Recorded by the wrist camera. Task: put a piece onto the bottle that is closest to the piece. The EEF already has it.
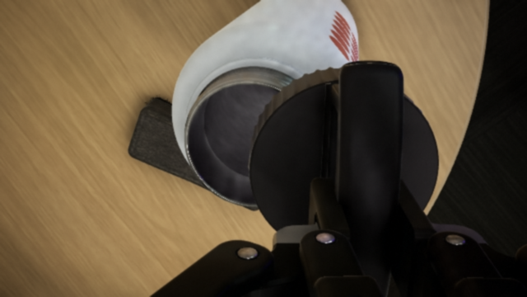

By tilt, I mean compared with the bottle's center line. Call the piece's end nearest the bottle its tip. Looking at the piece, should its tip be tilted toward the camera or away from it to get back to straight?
toward
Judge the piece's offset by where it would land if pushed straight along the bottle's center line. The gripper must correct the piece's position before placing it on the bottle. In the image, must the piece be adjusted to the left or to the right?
To the left
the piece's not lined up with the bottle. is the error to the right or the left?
to the right
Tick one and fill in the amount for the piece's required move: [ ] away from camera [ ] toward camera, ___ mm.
Away from camera, 10.9 mm
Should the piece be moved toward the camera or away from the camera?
away from the camera
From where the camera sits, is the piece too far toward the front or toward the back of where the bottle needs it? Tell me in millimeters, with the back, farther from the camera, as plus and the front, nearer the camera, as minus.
-10.9 mm
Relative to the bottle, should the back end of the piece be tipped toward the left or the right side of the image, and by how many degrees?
Toward the left side, 9 degrees
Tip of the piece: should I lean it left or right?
Right.
